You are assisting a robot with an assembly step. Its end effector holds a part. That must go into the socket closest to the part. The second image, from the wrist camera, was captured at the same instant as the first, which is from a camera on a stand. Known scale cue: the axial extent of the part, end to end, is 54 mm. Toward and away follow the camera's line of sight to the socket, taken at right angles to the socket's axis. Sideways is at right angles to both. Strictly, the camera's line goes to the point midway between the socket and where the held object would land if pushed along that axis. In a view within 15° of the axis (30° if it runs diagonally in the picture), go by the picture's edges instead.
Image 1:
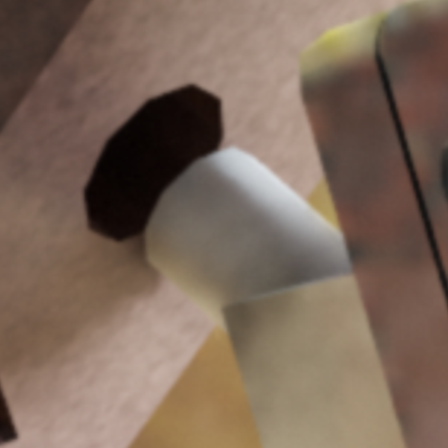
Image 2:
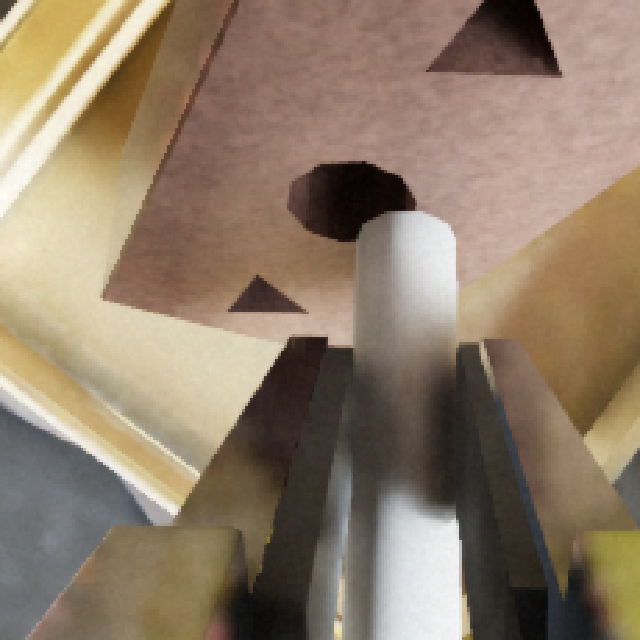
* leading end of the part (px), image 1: (201, 209)
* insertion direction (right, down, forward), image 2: [-0.01, -0.95, 0.31]
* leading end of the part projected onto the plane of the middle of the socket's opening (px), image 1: (195, 204)
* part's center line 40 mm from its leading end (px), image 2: (401, 568)

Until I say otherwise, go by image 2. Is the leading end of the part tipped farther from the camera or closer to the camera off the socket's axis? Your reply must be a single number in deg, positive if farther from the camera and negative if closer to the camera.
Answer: -1
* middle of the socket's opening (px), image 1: (154, 163)
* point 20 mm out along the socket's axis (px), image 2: (348, 364)

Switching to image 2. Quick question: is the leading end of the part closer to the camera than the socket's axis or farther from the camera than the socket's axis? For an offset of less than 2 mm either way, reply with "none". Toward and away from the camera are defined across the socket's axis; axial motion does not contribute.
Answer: farther
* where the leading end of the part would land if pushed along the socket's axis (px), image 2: (406, 235)
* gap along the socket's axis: 1 mm
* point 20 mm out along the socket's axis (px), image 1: (319, 301)
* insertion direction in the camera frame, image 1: [-0.64, -0.58, 0.51]
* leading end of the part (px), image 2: (406, 240)

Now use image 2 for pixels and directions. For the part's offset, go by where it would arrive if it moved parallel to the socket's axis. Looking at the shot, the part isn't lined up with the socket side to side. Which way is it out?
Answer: Right

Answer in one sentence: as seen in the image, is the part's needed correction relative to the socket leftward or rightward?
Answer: Its needed correction is leftward.
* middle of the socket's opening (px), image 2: (351, 205)

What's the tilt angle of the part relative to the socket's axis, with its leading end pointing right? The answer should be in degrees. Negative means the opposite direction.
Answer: 1
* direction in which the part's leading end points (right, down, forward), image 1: [-0.62, -0.60, 0.51]
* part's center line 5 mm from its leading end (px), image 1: (239, 243)

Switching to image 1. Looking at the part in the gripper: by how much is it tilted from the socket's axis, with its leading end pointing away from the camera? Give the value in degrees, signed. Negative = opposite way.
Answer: 0
